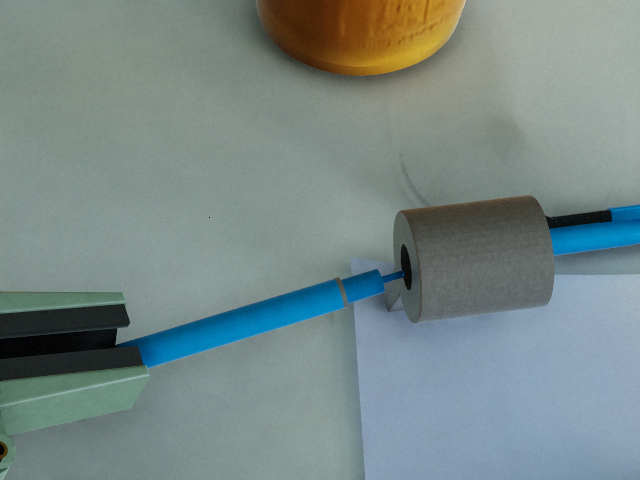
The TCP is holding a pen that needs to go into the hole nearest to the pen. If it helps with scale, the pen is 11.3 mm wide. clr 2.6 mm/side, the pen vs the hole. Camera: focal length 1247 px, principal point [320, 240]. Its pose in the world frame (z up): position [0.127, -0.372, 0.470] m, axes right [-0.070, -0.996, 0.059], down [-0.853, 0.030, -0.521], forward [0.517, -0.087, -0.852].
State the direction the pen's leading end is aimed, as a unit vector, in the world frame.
[0.25, -0.96, 0.08]
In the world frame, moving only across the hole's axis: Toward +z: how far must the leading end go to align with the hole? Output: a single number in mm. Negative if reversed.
1
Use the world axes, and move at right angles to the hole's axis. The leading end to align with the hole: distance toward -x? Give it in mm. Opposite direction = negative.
-2
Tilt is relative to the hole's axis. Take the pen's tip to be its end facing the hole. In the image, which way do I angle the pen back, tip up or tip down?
Tip down
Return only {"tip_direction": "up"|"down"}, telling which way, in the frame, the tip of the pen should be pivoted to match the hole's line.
{"tip_direction": "down"}
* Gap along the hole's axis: 1 mm
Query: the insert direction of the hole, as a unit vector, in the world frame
[0.11, -0.99, 0.00]
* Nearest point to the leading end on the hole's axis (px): [403, 267]
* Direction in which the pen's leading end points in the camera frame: [0.95, -0.28, 0.15]
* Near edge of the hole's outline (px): [411, 266]
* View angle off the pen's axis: 78 deg
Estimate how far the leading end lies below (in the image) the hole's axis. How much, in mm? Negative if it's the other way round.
2
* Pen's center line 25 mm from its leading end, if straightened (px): [335, 281]
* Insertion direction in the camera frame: [0.98, -0.12, 0.14]
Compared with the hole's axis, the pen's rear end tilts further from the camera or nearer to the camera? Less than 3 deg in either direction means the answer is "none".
none
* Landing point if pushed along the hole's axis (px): [406, 272]
